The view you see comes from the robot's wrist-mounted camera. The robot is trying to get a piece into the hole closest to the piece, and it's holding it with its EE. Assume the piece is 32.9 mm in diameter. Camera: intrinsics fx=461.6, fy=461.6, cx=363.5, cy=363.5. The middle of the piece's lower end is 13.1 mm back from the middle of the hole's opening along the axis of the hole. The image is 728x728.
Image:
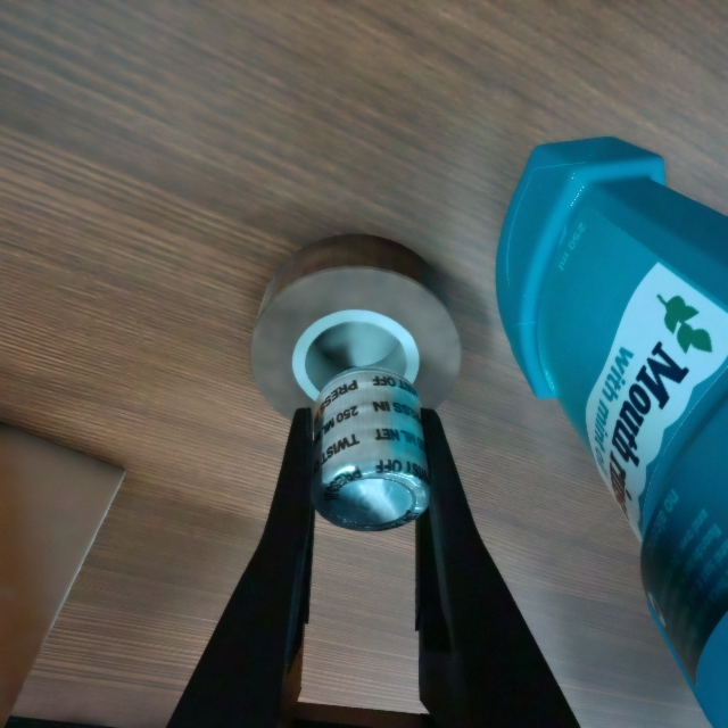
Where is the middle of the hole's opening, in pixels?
x=356, y=365
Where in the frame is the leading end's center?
x=367, y=401
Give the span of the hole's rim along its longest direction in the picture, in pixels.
102 px
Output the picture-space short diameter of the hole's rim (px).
82 px
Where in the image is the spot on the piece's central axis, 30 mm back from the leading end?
x=370, y=481
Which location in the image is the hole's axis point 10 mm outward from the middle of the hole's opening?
x=356, y=384
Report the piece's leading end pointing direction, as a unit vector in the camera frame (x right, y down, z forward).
[-0.02, -0.65, 0.76]
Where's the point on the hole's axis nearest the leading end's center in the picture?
x=356, y=390
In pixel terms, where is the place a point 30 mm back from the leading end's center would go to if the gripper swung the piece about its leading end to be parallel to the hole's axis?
x=370, y=476
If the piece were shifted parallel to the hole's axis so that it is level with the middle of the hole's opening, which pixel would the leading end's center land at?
x=366, y=375
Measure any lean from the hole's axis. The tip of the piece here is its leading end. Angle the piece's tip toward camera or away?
away
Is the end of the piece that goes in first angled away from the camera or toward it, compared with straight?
toward
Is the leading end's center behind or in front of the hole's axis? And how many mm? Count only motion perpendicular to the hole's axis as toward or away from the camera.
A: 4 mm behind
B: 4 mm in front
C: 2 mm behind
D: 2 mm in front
A
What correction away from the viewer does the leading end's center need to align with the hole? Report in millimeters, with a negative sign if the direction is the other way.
-4
